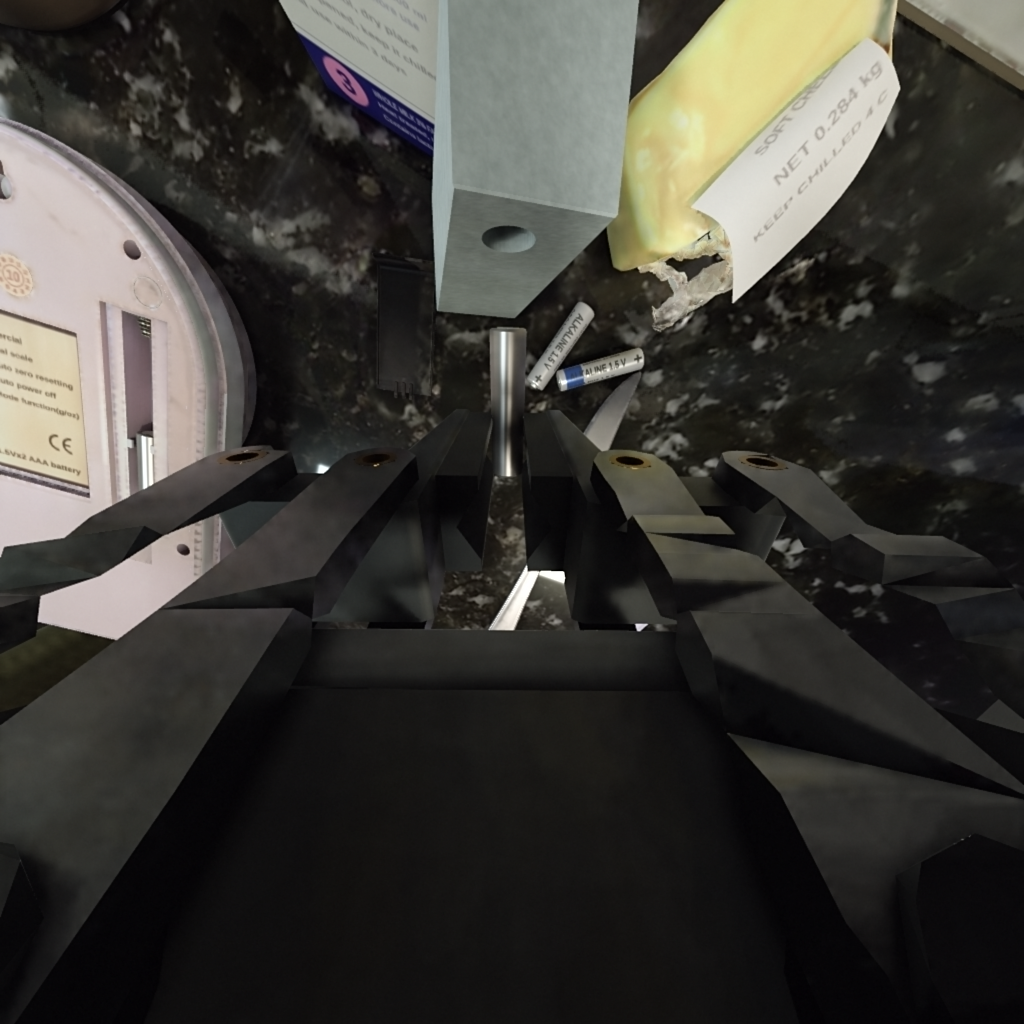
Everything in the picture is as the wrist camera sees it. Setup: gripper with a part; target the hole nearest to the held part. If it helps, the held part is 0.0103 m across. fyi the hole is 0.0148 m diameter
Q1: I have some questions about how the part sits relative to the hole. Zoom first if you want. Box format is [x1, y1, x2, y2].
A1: [300, 130, 640, 470]
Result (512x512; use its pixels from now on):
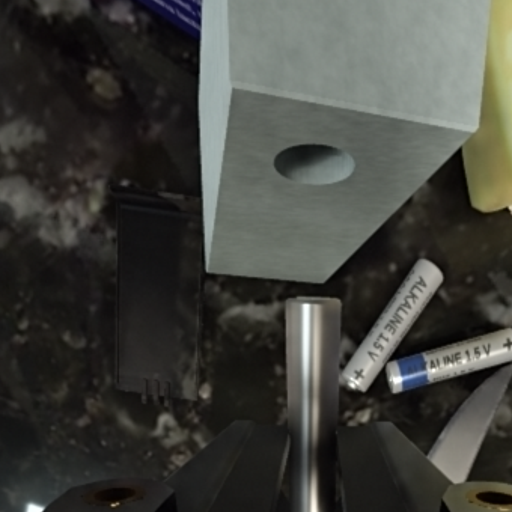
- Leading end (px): (313,297)
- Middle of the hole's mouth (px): (314,165)
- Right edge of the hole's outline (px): (354,167)
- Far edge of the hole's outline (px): (313,184)
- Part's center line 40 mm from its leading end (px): (312,501)
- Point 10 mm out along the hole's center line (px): (313,229)
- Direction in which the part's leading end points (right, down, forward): [0.01, -0.86, -0.50]
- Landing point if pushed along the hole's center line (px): (315,146)
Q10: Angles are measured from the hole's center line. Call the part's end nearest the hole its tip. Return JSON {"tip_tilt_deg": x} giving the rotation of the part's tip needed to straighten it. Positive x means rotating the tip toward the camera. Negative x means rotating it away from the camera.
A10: {"tip_tilt_deg": -12.4}
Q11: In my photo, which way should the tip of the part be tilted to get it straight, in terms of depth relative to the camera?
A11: Away from the camera
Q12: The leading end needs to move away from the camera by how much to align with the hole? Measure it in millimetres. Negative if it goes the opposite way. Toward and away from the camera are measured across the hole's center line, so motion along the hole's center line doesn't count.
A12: 7
